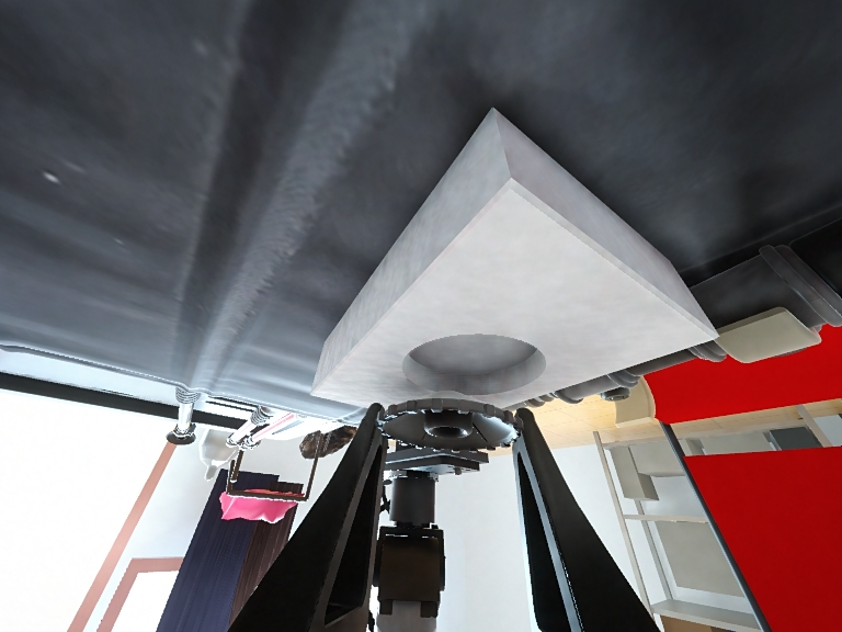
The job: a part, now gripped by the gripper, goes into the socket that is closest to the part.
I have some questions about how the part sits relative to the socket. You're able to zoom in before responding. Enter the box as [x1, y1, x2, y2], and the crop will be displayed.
[350, 290, 630, 570]
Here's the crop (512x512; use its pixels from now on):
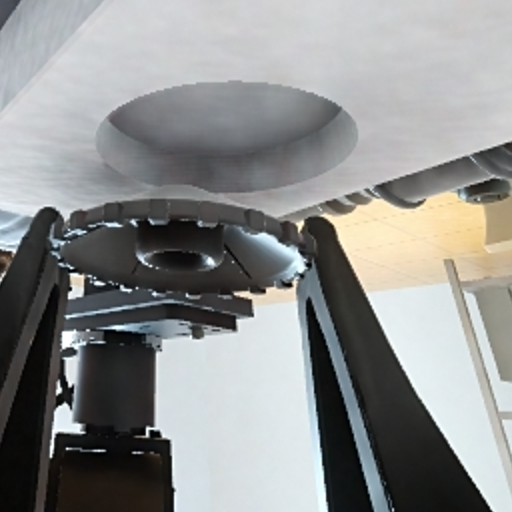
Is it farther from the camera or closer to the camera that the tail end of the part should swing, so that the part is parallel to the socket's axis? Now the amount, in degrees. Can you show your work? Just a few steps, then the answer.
If it were straight, the part would be seen about 70° from end-on
It's seen about 68° from end-on
Its tail end leans 70 - 68 = 2° closer to the camera, so its leading end points farther from the camera
Final answer: farther, 2 degrees
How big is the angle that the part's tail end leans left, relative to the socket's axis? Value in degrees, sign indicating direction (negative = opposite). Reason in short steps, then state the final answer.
Leading end at [180, 194]
10 mm back along its center line: [179, 241]
If it were straight, that would be at [180, 241]
The difference has a component of 1.0 px left
At about 4.86 px/mm, that's 1.0 / 4.86 = 0.2 mm
Its tail end leans asin(0.2 / 10) = 1° that way, so its leading end points right
Final answer: +1
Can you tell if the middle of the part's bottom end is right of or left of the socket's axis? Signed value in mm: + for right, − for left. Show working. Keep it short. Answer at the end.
Leading end at [180, 194], socket at [221, 148]
Gap along the axis ≈ 1.2 mm
Pushed straight in, it lands at [180, 188]
Its miss has a component of 42.7 px left
Scale that way ≈ 4.99 px/mm
Offset = 42.7 / 4.99 = 8.6 mm
Final answer: -8.6
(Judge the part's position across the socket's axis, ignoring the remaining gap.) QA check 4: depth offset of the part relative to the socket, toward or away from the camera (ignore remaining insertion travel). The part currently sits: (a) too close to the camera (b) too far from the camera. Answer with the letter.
b
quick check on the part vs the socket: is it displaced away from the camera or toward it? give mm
away from the camera, 20.6 mm
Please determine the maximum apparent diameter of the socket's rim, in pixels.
263 px
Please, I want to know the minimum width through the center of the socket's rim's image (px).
112 px
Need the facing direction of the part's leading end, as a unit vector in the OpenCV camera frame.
[0.07, -0.79, 0.61]
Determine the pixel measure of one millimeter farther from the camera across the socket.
2.3
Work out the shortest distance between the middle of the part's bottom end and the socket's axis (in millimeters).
22.3 mm
